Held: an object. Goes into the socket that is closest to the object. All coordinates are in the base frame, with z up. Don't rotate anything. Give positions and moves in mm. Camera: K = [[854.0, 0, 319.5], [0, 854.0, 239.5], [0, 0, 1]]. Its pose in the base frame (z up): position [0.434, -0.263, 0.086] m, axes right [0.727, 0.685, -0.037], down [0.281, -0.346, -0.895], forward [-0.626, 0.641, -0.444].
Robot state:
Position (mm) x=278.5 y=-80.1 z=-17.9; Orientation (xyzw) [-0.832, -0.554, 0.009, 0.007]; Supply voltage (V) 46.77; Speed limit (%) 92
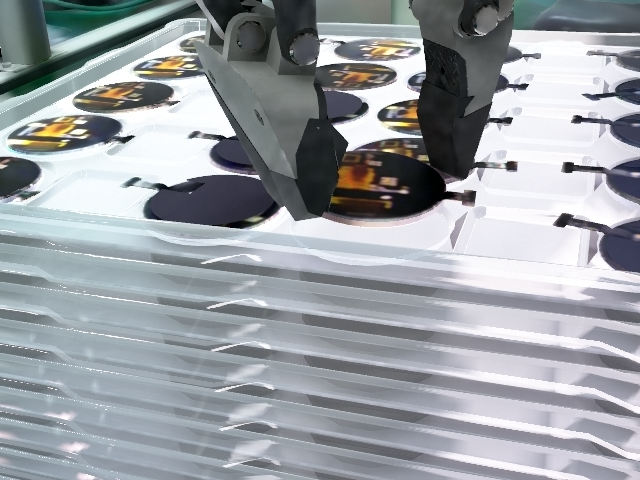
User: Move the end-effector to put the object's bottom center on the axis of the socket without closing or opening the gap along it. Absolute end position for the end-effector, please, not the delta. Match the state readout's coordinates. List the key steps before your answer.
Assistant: Now at x=278.5 y=-80.1 z=-17.9
Move by x=4.4 y=-5.1 z=0.0
x: 278.5 + 4.4 = 282.9
y: -80.1 - 5.1 = -85.2
z: -17.9 + 0.0 = -17.9
Answer: x=282.9 y=-85.2 z=-17.9
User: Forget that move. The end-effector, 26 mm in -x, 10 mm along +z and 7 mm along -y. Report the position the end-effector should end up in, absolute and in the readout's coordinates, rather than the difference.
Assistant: x=252.5 y=-87.1 z=-7.9
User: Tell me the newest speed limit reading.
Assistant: 92%
